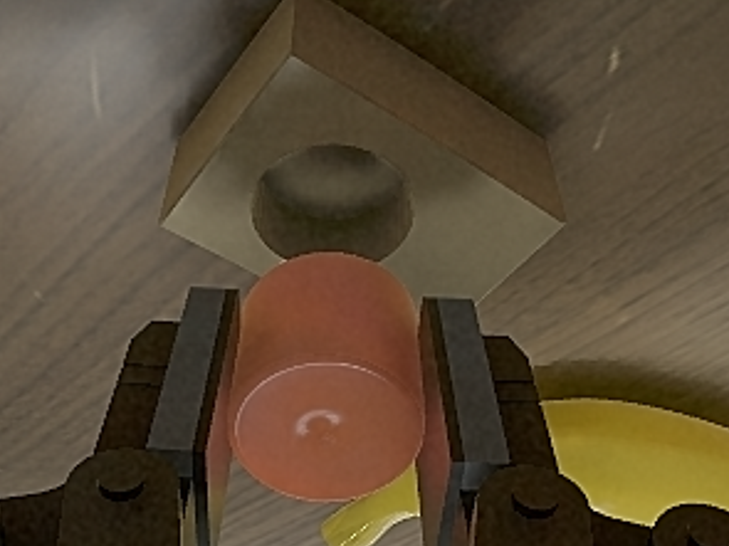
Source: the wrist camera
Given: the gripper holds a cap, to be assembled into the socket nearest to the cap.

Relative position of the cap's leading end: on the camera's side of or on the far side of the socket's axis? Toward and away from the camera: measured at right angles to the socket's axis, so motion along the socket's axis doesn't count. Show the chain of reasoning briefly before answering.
Leading end at x=329, y=328, socket at x=332, y=211
Gap along the axis ≈ 25.9 mm
Pushed straight in, it lands at x=332, y=220
Its miss has a component of 9.0 px away from the camera
Scale that way ≈ 4.52 px/mm
Offset = 9.0 / 4.52 = 2.0 mm
Answer: far side

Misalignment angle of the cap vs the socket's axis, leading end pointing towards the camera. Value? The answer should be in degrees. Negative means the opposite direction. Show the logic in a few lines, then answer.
If it were straight, the cap would be seen about 46° from end-on
It's seen about 34° from end-on
Its back end leans 46 - 34 = 12° towards the camera, so its leading end points away from the camera
Answer: -12
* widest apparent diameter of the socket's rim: 164 px
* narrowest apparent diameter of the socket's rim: 127 px
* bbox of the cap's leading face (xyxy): [240, 252, 418, 398]
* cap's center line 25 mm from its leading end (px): x=325, y=435
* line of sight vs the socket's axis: 39°
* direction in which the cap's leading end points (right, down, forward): [0.07, -0.52, 0.85]
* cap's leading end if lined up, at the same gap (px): x=329, y=319
